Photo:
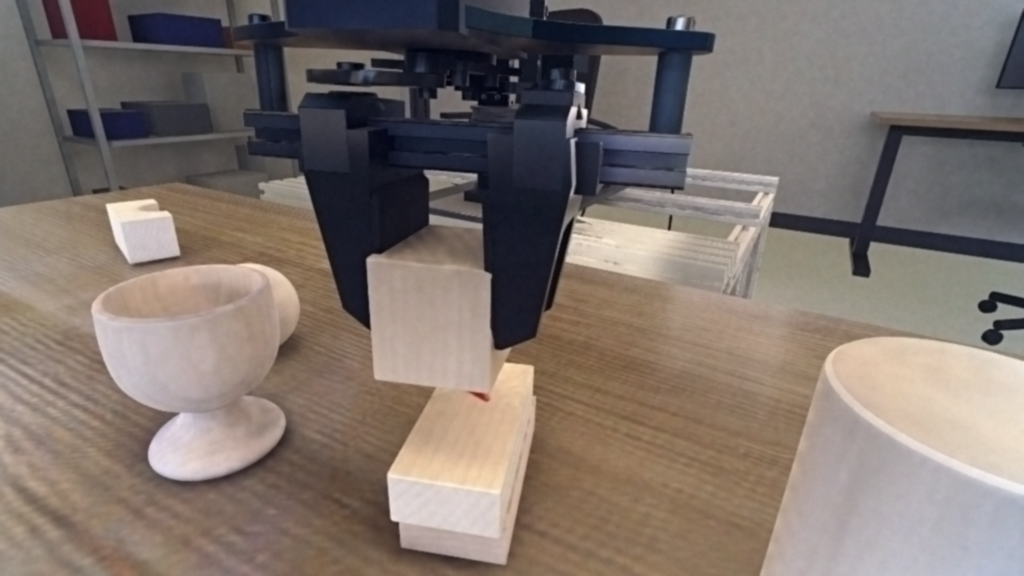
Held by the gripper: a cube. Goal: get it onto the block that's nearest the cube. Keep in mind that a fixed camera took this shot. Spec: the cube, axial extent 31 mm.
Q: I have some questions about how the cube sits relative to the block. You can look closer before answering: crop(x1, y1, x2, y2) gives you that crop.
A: crop(170, 116, 630, 576)
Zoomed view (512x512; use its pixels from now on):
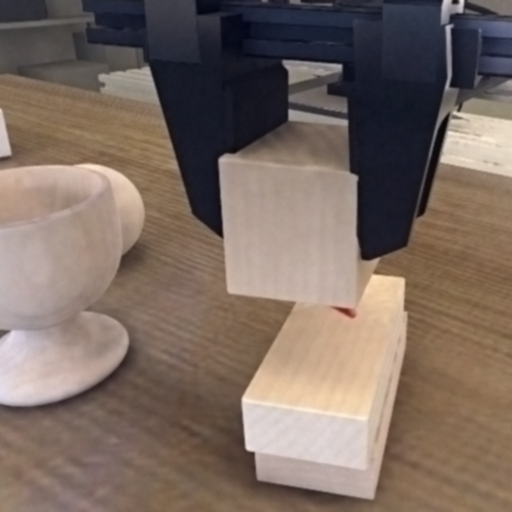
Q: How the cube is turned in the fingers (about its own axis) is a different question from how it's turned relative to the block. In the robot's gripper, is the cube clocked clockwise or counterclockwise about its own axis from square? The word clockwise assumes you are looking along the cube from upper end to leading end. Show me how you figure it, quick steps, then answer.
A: Across its leading end, its midline runs from [255, 261] to [372, 277]
Square in the fingers, that would run from [256, 259] to [371, 278]
So it's rolled about 3° counterclockwise
Final answer: Counterclockwise
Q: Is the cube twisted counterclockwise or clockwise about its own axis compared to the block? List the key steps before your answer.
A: Across its leading end, its midline runs from [255, 261] to [372, 277]
Matched to the block, that would run from [254, 262] to [372, 275]
So it's rolled about 3° clockwise
Final answer: Clockwise
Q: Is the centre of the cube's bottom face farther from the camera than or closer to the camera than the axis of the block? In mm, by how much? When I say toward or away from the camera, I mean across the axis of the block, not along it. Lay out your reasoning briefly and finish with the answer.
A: Leading end at [312, 269], block at [336, 327]
Gap along the axis ≈ 23.2 mm
Pushed straight on, it lands at [314, 350]
Its miss has a component of 21.4 px closer to the camera
Scale that way ≈ 2.39 px/mm
Offset = 21.4 / 2.39 = 9.0 mm
Final answer: 9.0 mm closer
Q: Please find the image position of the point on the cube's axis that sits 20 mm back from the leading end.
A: [310, 189]
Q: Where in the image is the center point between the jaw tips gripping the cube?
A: [313, 226]
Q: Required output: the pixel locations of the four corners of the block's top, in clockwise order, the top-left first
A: [315, 266], [406, 276], [368, 418], [239, 398]
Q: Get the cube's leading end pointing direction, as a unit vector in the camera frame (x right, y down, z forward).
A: [-0.02, 0.93, 0.38]
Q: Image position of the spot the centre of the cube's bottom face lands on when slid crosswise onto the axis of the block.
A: [336, 250]
